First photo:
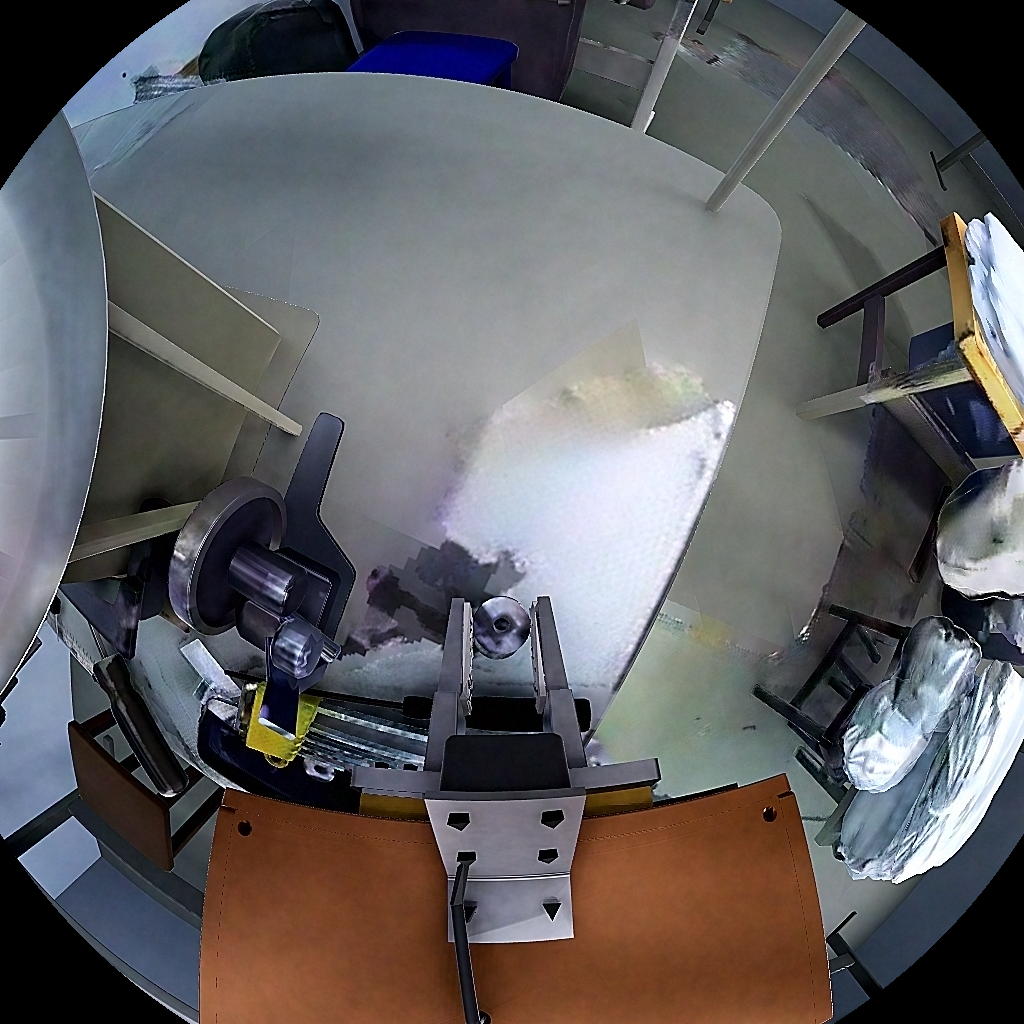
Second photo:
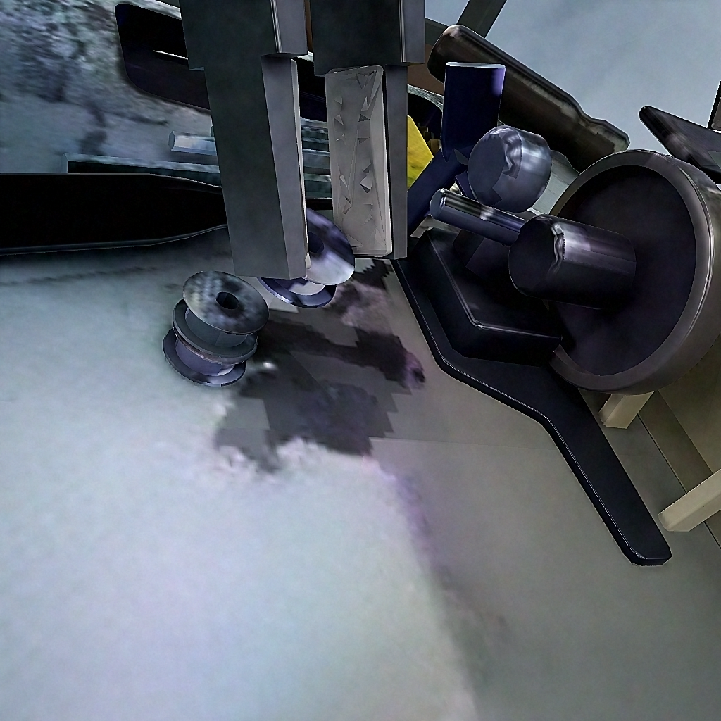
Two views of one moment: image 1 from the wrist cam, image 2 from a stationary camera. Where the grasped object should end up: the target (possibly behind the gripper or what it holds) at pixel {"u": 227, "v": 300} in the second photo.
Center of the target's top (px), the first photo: [497, 637]
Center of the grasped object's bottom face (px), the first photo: [501, 623]
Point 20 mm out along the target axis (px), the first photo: [497, 652]
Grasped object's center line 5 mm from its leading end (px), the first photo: [501, 624]
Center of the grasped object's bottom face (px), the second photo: [291, 268]
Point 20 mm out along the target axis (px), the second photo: [256, 237]
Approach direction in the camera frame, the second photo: [-0.43, 0.68, 0.60]
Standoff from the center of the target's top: 23.2 mm
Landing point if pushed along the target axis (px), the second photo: [253, 342]
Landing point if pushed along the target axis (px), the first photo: [501, 608]

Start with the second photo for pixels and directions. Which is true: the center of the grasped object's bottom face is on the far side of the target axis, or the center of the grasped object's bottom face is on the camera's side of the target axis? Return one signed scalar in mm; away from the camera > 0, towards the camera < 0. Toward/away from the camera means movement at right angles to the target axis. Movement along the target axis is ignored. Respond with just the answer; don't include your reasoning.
-10.0

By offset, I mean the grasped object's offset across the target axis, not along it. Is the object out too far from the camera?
No

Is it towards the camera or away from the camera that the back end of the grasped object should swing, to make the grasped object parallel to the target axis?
Away

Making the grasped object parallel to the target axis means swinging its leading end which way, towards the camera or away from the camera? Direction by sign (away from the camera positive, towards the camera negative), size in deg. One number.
-6

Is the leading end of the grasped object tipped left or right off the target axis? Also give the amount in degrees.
7 deg left

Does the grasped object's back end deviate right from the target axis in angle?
Yes

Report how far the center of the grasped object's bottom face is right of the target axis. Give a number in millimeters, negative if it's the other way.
9.9
